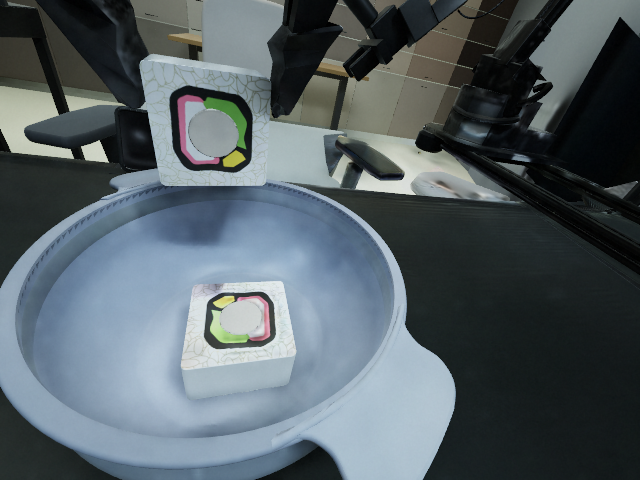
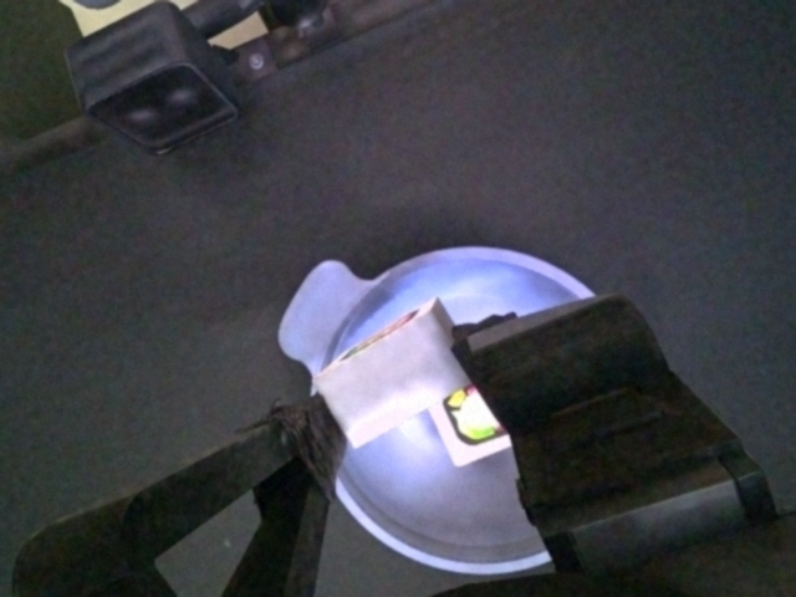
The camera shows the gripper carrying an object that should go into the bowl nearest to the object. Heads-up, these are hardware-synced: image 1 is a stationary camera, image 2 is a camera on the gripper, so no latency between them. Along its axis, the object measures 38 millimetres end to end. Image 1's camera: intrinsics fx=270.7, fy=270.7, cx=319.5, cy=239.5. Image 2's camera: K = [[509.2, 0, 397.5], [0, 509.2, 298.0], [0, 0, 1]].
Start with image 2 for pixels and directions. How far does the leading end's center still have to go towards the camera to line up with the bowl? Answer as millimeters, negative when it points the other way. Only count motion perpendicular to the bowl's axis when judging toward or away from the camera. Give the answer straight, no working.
-24.7
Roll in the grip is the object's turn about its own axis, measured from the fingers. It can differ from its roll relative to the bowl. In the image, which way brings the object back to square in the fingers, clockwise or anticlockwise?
clockwise
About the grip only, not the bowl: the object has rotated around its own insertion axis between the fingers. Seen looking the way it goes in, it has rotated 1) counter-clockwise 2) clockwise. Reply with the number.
1
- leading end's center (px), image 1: (215, 174)
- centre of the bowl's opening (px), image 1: (240, 249)
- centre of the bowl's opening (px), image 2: (472, 417)
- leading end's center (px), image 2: (406, 352)
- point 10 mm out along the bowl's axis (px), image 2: (474, 427)
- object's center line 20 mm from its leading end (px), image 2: (399, 366)
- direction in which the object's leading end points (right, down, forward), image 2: [0.13, -0.10, 0.99]
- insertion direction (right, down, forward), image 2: [0.10, -0.12, 0.99]
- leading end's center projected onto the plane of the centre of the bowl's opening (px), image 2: (409, 344)
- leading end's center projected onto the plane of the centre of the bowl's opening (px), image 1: (216, 201)
